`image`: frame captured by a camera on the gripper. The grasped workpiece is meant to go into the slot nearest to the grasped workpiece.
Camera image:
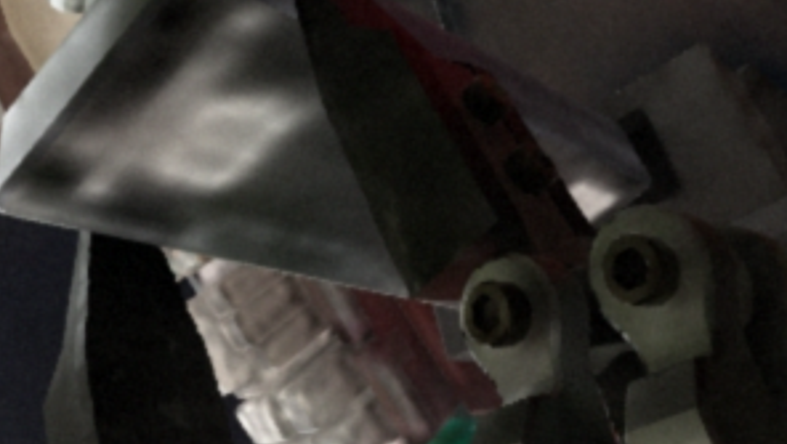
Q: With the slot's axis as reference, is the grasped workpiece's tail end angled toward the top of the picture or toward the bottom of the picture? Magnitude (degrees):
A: up, 2°

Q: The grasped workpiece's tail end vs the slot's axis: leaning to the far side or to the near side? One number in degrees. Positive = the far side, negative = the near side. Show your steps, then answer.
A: If it were straight, the grasped workpiece would be seen about 30° from end-on
It's seen about 38° from end-on
Its tail end leans 38 - 30 = 8° to the far side, so its leading end points to the near side
Answer: 8

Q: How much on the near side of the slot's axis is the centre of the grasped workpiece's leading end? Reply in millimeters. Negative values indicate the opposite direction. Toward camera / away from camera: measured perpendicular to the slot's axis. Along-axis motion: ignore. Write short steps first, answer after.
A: Leading end at x=553, y=222, slot at x=556, y=206
Gap along the axis ≈ 3.5 mm
Pushed straight in, it lands at x=560, y=224
Its miss has a component of 9.0 px to the near side
Scale that way ≈ 3.76 px/mm
Offset = 9.0 / 3.76 = 2.4 mm
Answer: 2.4

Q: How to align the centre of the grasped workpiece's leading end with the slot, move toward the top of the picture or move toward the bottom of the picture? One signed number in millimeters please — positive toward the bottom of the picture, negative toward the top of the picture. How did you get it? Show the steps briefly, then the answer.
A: Leading end at x=553, y=222, slot at x=556, y=206
Gap along the axis ≈ 3.5 mm
Pushed straight in, it lands at x=560, y=224
Its miss has a component of 16.5 px toward the bottom of the picture
Scale that way ≈ 4.28 px/mm
Offset = 16.5 / 4.28 = 3.9 mm
Answer: -3.9

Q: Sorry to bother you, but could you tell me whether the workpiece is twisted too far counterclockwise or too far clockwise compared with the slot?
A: Counterclockwise

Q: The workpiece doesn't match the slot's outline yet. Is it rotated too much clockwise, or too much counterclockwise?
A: It's rotated too much counterclockwise.
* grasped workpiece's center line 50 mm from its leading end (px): x=400, y=167
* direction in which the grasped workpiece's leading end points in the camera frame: [0.68, 0.36, 0.64]
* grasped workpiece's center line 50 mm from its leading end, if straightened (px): x=423, y=183
